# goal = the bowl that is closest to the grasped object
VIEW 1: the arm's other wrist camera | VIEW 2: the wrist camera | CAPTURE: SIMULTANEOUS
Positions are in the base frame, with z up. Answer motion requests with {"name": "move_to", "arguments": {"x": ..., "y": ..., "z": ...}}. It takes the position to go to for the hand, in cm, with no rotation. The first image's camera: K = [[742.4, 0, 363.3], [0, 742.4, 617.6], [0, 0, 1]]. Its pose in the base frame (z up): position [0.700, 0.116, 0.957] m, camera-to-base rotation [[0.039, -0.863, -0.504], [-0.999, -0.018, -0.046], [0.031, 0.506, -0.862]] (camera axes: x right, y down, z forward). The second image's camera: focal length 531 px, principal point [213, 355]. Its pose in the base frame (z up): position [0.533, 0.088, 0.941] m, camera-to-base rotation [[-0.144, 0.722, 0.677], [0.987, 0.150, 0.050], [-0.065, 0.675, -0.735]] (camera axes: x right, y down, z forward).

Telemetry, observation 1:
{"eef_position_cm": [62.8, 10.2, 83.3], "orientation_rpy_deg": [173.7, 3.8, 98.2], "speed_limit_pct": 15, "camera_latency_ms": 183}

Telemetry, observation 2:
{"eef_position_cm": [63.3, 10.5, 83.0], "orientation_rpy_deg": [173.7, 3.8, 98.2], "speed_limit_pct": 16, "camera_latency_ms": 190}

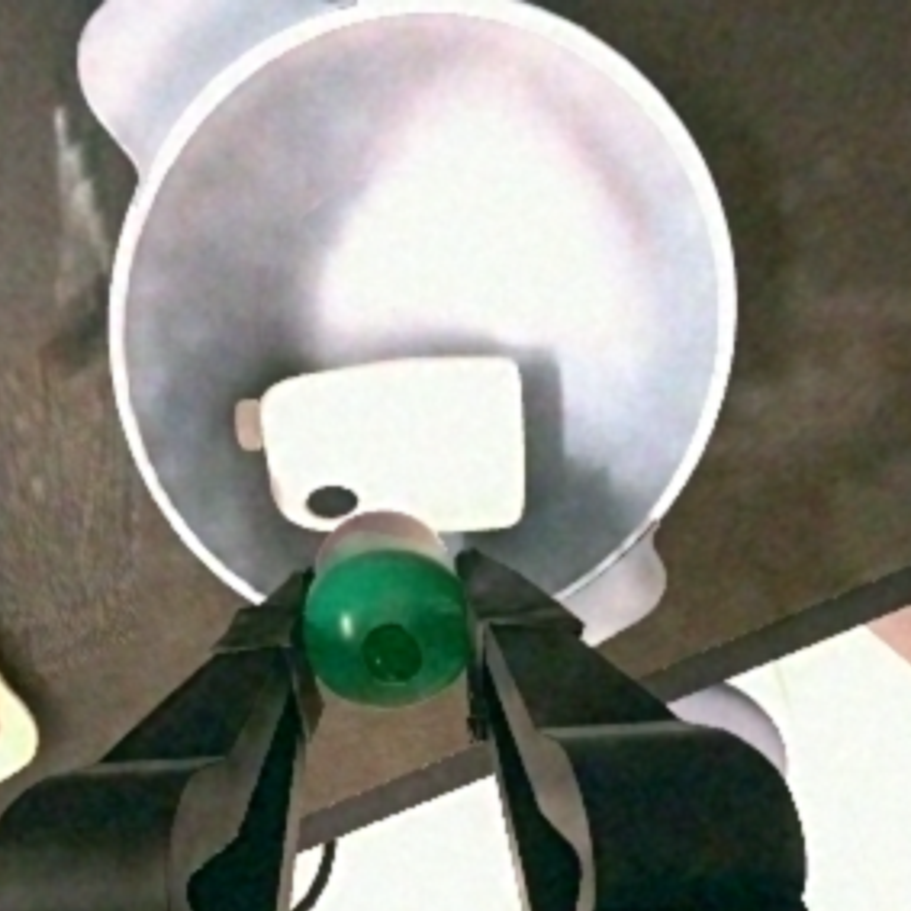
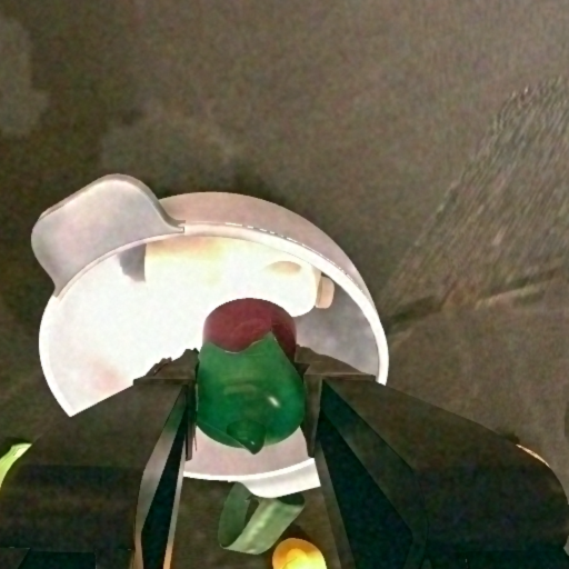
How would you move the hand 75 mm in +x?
{"name": "move_to", "arguments": {"x": 70.8, "y": 10.5, "z": 83.0}}
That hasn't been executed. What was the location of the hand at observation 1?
[62.8, 10.2, 83.3]
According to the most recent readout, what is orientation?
[173.7, 3.8, 98.2]
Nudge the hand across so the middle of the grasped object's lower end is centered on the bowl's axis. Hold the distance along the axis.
{"name": "move_to", "arguments": {"x": 66.8, "y": 9.8, "z": 83.0}}
